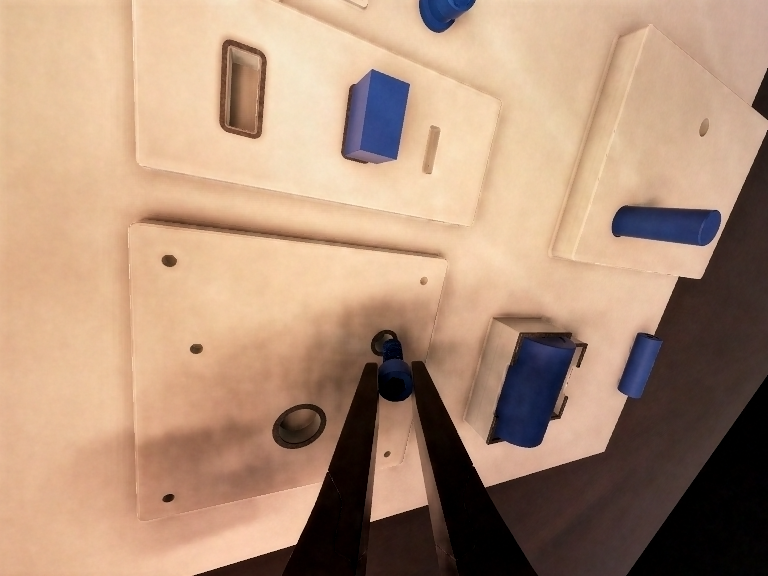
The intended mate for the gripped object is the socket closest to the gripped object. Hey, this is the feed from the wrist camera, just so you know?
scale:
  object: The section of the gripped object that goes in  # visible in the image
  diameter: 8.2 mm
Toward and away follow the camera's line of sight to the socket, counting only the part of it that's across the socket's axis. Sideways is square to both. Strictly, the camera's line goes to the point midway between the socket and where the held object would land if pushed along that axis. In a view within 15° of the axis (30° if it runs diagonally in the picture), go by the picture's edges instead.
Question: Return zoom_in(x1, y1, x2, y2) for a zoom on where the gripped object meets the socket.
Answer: zoom_in(360, 300, 470, 410)
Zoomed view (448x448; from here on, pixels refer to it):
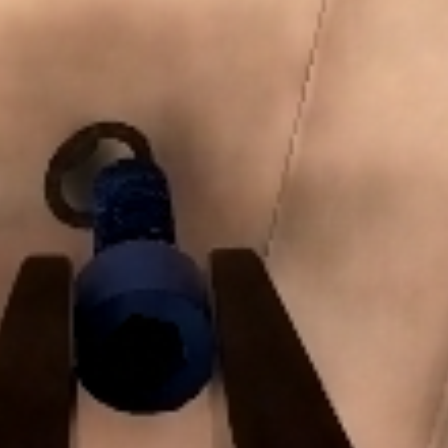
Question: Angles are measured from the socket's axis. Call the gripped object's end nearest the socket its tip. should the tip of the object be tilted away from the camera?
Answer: no
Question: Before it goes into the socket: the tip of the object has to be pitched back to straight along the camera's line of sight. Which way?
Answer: Toward the lens
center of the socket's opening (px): (100, 176)
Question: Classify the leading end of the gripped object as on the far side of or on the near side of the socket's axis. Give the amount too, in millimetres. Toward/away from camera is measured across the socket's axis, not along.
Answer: far side, 3 mm
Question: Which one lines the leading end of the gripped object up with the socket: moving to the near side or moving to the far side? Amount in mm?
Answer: near side, 3 mm
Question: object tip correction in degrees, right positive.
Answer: -17
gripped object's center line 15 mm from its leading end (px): (138, 270)
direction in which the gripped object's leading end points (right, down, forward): [-0.02, -0.31, 0.95]
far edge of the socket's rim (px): (122, 201)
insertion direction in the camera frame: [-0.39, -0.29, 0.87]
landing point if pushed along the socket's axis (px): (123, 182)
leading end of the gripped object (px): (131, 191)
